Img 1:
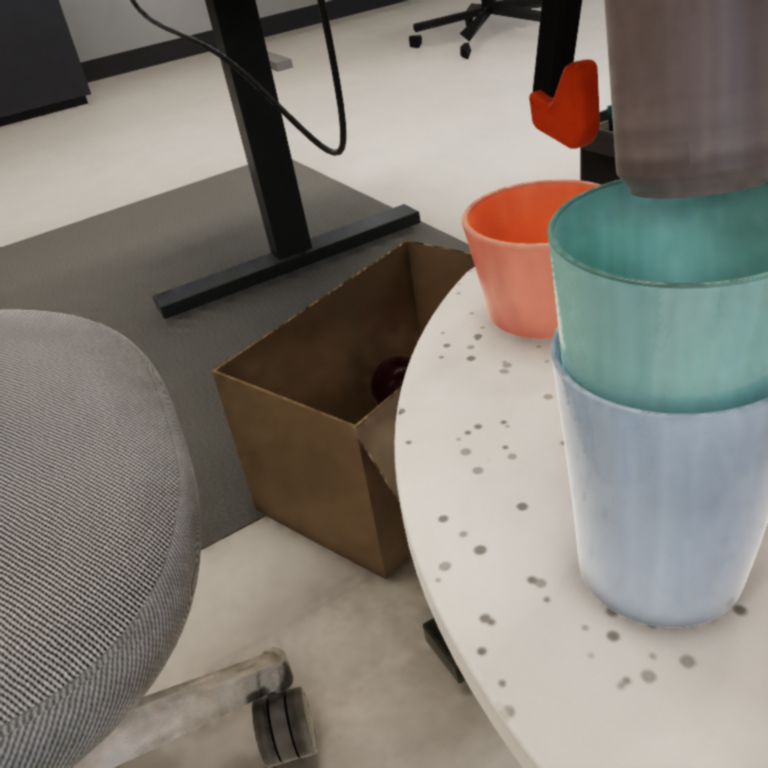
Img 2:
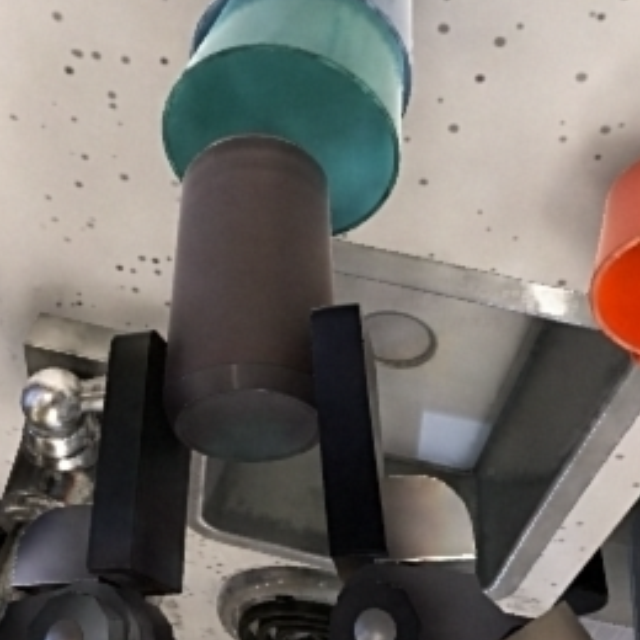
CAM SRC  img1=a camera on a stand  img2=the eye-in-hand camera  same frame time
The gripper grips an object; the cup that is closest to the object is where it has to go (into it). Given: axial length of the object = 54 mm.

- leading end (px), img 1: (700, 183)
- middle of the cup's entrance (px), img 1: (681, 222)
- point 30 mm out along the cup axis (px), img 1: (694, 48)
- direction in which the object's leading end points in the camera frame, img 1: [0.18, 0.92, 0.36]
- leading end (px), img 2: (255, 176)
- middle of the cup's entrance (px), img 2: (278, 150)
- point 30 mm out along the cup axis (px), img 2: (243, 256)
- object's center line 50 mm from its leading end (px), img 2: (250, 407)
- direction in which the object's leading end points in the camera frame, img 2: [0.00, -0.78, 0.63]
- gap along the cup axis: 8 mm
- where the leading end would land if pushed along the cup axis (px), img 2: (264, 151)
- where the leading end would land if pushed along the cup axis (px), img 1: (697, 225)
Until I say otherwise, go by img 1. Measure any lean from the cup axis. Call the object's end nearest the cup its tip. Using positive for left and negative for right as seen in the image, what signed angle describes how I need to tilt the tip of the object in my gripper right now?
6°
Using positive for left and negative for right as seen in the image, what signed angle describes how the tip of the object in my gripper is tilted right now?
-6°
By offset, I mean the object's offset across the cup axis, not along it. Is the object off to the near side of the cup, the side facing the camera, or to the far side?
near
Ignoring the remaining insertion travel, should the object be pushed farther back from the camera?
Yes.
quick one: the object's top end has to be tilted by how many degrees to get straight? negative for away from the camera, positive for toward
+12°
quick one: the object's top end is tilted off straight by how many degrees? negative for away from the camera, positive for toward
-12°
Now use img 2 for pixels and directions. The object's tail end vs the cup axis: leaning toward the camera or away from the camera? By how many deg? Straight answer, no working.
away, 3°
